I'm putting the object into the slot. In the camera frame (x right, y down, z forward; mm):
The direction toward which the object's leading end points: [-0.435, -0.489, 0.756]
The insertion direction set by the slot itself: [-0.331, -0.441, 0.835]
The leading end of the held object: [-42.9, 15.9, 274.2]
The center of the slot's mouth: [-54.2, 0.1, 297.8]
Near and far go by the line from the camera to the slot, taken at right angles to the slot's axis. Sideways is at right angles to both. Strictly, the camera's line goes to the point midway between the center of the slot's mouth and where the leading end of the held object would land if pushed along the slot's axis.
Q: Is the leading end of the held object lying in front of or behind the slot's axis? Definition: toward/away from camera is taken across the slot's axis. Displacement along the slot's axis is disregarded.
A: behind
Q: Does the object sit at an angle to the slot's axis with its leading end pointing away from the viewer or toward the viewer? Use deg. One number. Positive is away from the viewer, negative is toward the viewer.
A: -6
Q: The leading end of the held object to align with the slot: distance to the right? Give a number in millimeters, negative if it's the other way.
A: -0.5
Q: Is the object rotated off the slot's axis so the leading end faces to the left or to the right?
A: left
